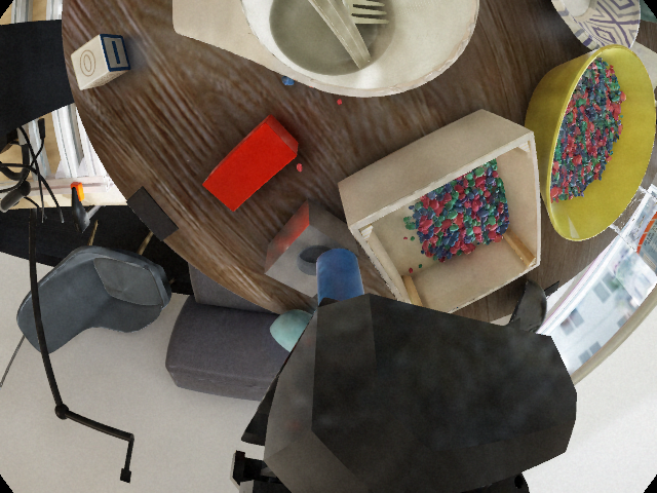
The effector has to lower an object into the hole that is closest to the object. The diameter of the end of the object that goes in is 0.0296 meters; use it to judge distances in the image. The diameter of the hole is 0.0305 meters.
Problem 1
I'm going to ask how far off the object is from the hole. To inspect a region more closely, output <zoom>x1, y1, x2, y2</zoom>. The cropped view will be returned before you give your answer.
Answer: <zoom>270, 190, 430, 350</zoom>
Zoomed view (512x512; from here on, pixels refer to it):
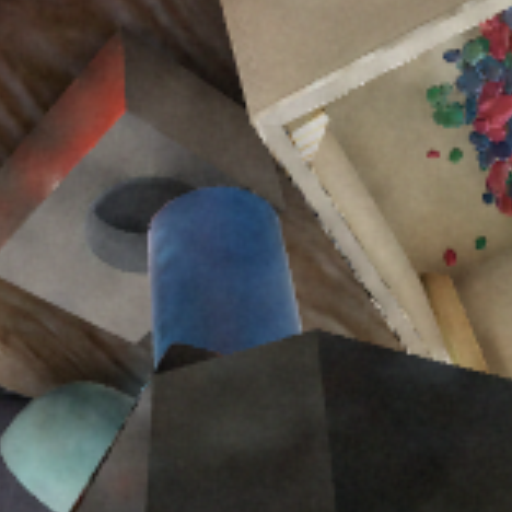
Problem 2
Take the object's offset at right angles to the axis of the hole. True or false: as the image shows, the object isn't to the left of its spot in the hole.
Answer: True
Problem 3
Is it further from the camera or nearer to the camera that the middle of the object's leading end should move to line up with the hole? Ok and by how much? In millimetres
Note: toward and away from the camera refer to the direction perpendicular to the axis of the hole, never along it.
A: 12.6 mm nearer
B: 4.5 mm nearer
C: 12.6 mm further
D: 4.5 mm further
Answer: D
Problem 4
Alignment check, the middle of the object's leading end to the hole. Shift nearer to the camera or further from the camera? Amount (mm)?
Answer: 4.5 mm further
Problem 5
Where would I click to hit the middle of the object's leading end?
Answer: (214, 234)
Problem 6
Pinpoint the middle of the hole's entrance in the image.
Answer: (149, 227)
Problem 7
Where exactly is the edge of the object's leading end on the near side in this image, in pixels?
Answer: (210, 184)
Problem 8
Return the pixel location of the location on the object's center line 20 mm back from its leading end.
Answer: (223, 302)
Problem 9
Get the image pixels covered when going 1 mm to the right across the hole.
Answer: 4.3
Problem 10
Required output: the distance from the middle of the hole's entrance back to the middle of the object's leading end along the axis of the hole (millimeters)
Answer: 9.9
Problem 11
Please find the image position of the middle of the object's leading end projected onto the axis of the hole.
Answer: (151, 256)
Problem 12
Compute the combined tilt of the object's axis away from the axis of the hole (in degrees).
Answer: 3
